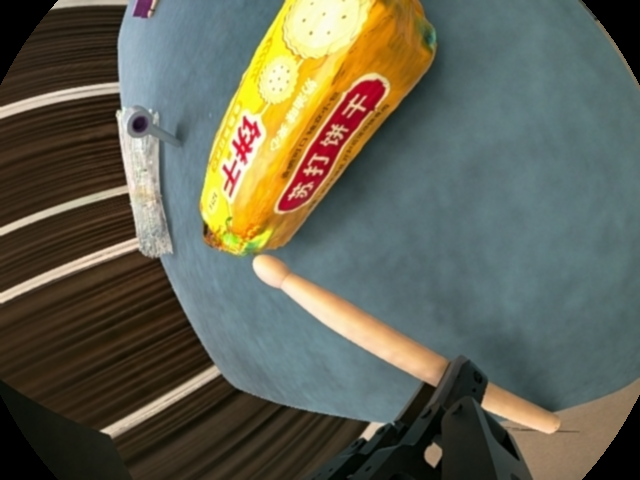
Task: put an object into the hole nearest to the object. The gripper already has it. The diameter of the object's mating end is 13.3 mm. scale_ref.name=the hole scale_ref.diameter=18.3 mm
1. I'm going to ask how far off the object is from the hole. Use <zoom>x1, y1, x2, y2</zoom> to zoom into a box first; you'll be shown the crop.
<zoom>100, 60, 360, 320</zoom>
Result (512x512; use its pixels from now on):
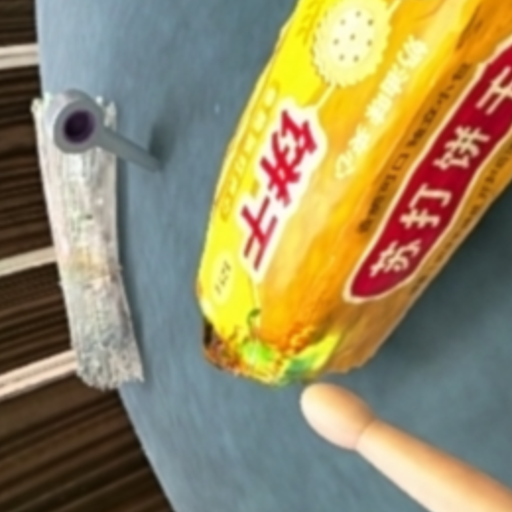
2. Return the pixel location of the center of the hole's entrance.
(78, 127)
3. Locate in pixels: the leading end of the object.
(305, 392)
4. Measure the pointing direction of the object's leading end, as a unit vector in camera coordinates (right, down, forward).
[-0.84, -0.51, 0.18]
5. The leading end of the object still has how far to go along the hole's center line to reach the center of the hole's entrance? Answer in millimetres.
Unclear at this size: roughly 229 to 261 mm. A closer look would help.
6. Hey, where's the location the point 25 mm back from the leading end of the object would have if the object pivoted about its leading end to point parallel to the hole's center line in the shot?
(371, 456)
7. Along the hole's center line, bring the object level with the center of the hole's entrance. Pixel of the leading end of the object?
(78, 136)
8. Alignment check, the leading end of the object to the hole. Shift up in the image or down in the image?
up
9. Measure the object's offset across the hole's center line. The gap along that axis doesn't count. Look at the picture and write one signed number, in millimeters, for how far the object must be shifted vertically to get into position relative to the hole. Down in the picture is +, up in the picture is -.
-5.1 mm
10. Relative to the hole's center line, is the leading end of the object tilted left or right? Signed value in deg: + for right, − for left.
-11
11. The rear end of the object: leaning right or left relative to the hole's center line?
right
